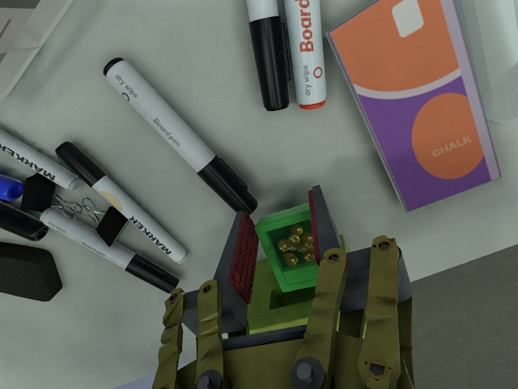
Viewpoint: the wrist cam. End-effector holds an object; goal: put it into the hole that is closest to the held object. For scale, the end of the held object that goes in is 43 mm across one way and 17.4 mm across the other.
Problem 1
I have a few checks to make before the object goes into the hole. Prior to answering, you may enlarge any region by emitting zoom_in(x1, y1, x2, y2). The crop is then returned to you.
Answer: zoom_in(250, 200, 390, 340)
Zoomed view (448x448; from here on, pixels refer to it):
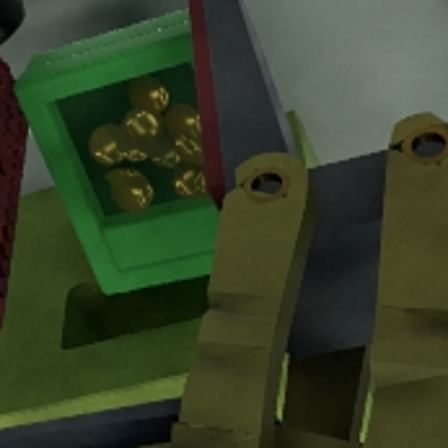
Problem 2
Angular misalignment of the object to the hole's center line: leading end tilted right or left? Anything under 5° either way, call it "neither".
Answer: Left
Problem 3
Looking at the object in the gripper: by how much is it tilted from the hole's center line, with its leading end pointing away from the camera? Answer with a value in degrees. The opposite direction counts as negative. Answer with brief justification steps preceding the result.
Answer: Leading end at (198, 256)
50 mm back along its center line: (117, 59)
If it were straight, that would be at (99, 86)
The difference has a component of 17.7 px away from the camera
At about 2.44 px/mm, that's 17.7 / 2.44 = 7.3 mm
Its rear end leans asin(7.3 / 50) = 8° that way, so its leading end points towards the camera
So: -8
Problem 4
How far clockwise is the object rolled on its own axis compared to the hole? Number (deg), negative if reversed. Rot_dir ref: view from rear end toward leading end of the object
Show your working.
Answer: Across its leading end, its midline runs from (108, 275) to (293, 235)
Matched to the hole, that would run from (108, 275) to (293, 235)
So it's rolled about 0°
So: 0
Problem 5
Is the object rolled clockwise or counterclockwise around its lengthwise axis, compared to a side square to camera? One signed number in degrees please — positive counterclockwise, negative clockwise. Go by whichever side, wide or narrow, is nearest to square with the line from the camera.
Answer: -15
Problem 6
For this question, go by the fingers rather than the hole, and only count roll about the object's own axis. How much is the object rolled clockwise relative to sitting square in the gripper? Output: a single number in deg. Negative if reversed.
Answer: 0
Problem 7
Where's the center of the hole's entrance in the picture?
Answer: (151, 295)
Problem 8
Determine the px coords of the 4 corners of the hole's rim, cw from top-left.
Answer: (67, 287), (242, 239), (248, 305), (59, 352)
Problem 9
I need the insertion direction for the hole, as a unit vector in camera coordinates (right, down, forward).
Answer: [0.47, 0.80, 0.38]
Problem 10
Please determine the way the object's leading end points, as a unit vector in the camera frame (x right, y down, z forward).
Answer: [0.38, 0.90, 0.23]
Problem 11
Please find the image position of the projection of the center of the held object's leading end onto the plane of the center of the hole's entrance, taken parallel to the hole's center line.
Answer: (202, 263)
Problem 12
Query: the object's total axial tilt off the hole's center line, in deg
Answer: 11°
